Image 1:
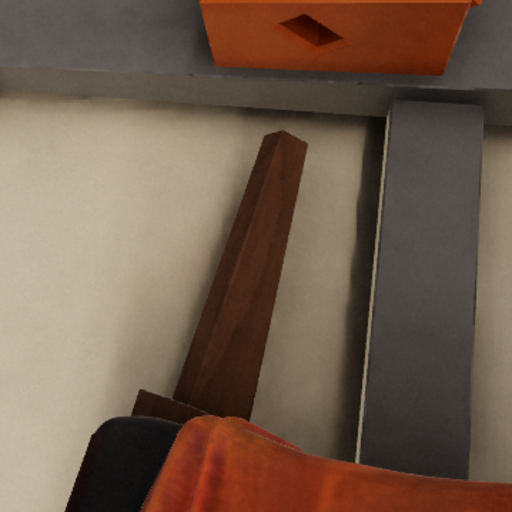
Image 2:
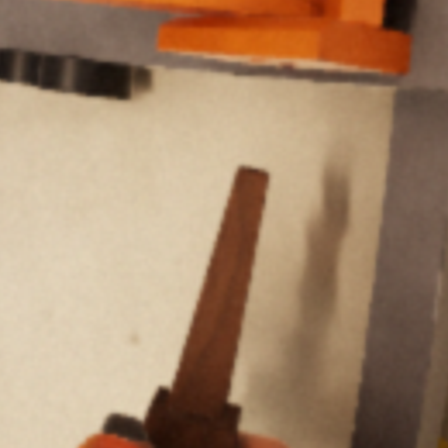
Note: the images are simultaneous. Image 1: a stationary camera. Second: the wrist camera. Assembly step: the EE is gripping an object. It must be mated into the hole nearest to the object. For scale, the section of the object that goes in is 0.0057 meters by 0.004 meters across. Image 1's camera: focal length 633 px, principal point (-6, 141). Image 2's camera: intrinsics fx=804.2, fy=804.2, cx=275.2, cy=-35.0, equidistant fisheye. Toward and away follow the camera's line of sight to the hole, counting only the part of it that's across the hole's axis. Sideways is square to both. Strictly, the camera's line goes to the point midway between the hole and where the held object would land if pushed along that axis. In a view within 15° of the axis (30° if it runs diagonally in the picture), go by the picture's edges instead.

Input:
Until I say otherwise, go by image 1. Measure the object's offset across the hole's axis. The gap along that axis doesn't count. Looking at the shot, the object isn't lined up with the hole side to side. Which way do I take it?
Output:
Right

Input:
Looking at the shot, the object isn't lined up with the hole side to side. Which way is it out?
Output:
Left

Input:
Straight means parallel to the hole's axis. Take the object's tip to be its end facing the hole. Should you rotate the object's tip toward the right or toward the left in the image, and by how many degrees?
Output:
Toward the left, 7°

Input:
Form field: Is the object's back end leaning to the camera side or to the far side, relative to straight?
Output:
The back end leans 4° to the camera side.

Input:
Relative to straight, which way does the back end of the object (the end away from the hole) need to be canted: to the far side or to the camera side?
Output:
Far side

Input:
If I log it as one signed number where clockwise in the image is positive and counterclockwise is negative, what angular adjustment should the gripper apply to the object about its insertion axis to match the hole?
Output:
9°

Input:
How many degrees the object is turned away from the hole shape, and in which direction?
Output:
9° counterclockwise

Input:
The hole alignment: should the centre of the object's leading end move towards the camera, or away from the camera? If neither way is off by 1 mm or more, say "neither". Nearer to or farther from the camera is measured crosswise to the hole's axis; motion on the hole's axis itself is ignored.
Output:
Towards

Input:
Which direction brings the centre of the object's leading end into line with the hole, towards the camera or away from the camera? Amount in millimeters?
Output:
Towards, 1.6 mm

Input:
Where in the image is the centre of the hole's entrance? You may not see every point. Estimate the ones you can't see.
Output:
(310, 34)

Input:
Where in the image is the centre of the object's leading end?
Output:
(286, 138)

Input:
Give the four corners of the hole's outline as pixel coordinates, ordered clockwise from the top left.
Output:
(275, 27), (304, 16), (345, 41), (315, 50)

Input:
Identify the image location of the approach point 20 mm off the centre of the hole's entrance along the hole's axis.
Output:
(295, 160)

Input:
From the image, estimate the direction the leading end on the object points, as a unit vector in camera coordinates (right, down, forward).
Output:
[0.38, -0.88, 0.30]

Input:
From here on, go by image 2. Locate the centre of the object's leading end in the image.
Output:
(254, 169)

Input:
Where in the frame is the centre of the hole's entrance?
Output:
(264, 60)

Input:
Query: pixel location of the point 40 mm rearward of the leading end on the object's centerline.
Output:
(196, 409)

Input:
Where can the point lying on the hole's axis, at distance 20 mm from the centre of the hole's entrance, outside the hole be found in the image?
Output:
(251, 195)

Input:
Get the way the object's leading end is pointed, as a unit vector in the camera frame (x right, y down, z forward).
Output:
[0.23, -0.96, 0.13]

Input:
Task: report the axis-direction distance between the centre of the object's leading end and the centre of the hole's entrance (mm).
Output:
16.3 mm

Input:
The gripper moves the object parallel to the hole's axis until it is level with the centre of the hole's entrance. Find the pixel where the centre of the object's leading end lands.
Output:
(264, 60)

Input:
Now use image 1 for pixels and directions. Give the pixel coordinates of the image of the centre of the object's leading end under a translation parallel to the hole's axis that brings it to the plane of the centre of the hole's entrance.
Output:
(298, 39)
